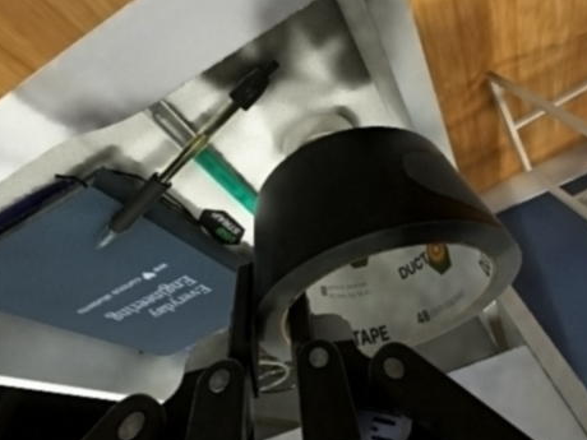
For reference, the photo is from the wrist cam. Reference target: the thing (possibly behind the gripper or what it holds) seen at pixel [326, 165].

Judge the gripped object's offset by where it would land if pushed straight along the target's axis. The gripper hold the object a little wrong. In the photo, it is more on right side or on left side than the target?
Right side

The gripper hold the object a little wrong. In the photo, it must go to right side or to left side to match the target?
Left side

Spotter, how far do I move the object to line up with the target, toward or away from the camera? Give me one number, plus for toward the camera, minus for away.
-3 mm
